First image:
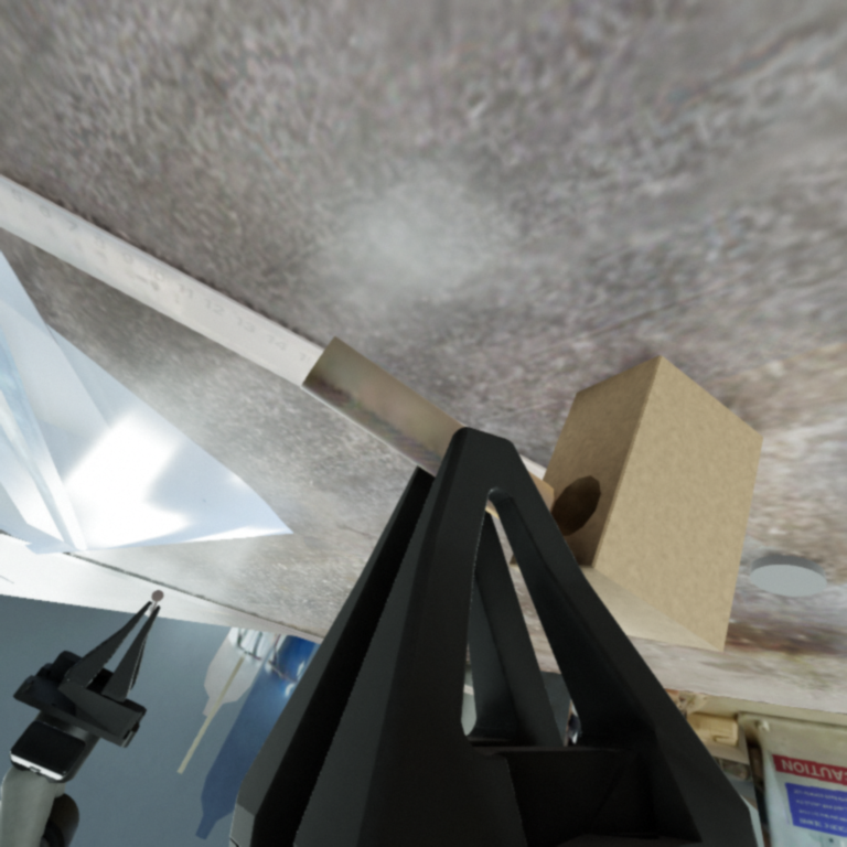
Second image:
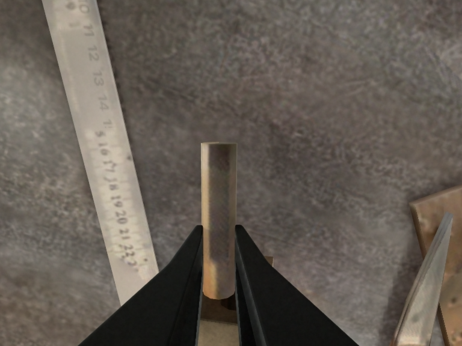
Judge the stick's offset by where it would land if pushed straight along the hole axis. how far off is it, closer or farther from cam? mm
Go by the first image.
farther, 5.8 mm
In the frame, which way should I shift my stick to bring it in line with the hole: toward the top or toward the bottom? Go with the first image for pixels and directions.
top
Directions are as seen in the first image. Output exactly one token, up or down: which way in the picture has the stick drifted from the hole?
down
